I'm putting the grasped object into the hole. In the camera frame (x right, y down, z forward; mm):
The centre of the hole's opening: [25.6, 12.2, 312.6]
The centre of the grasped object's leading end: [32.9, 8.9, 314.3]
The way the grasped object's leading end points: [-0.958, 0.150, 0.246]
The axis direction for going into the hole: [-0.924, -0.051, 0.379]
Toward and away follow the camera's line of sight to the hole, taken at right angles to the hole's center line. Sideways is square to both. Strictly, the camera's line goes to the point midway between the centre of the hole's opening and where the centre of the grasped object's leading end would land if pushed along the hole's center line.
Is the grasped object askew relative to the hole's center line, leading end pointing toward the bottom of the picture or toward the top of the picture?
down
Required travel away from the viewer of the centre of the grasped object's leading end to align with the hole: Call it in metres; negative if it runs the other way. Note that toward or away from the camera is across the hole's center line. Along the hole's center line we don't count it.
-0.0041
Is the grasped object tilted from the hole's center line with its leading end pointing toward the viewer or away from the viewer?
toward
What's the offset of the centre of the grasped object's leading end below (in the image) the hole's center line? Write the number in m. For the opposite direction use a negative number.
-0.0039
